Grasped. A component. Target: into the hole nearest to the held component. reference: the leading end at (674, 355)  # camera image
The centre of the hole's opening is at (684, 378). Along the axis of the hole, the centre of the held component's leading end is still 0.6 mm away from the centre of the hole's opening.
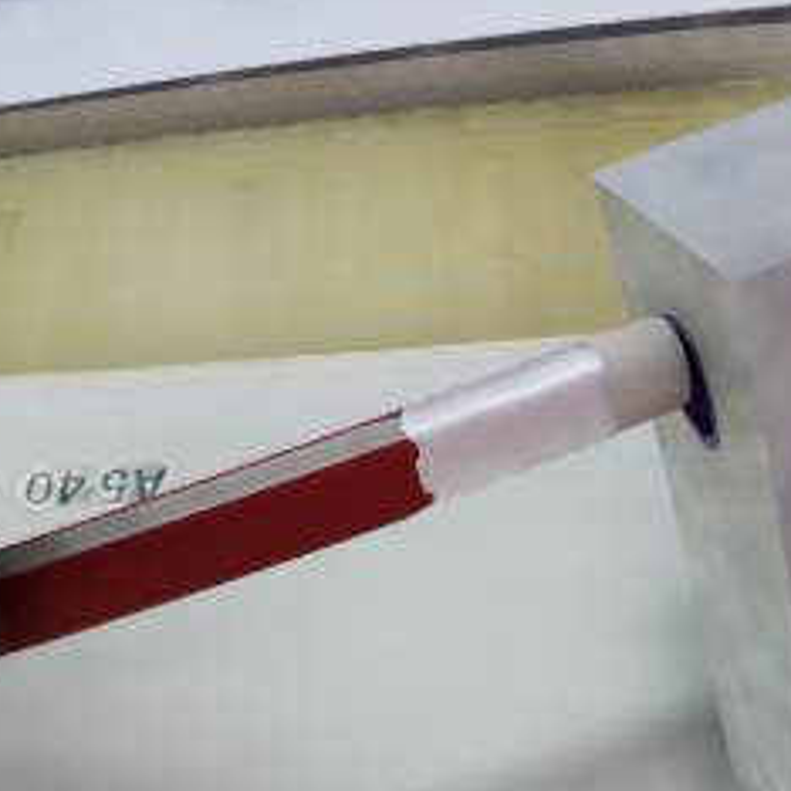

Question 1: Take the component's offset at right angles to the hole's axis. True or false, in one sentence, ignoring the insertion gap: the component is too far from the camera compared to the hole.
False, it is not too far from the camera.
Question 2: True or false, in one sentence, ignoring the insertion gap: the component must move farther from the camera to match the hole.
True, it must move farther from the camera.
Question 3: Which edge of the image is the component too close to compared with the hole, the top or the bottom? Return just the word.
top
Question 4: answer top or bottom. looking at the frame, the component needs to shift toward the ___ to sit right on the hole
bottom
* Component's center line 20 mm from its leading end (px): (398, 459)
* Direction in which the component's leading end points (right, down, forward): [0.93, -0.33, 0.17]
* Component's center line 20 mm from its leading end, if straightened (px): (400, 466)
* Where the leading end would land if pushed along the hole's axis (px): (682, 352)
